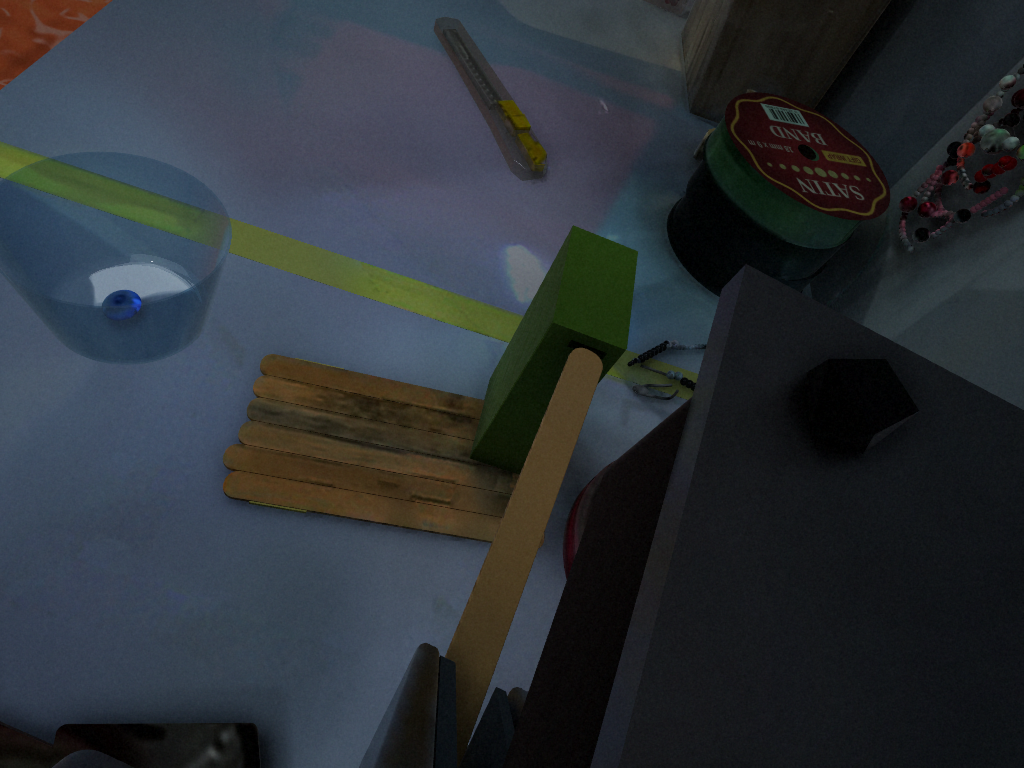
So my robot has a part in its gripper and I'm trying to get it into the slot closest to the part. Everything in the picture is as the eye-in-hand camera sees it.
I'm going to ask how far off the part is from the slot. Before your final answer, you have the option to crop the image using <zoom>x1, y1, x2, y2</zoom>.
<zoom>480, 280, 710, 510</zoom>
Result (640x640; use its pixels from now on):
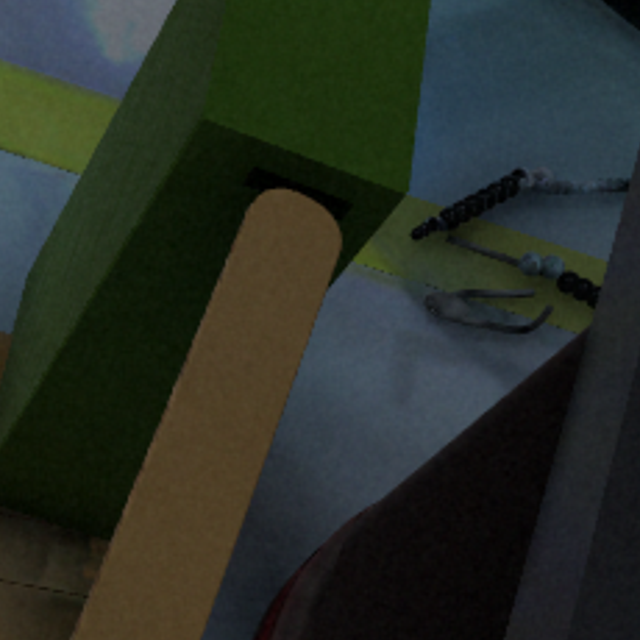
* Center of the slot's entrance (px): x=297, y=194
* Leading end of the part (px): x=304, y=201
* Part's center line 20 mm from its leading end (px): x=244, y=358
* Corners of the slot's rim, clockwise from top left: x=253, y=166, x=354, y=204, x=340, y=221, x=241, y=184
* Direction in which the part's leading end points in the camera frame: [0.34, -0.73, 0.59]
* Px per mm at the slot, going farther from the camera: 6.4
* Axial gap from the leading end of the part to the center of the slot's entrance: 4.2 mm
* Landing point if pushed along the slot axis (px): x=310, y=169

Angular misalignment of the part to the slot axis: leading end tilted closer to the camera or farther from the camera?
Farther

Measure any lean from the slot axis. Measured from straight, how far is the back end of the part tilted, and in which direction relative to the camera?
3°, toward the camera

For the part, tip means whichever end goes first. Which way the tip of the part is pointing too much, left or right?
It points too much to the right.

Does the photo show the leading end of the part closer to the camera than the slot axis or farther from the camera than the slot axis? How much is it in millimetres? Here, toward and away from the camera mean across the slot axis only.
4.1 mm closer

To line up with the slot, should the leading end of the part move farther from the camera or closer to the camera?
Farther
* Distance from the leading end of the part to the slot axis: 4.1 mm
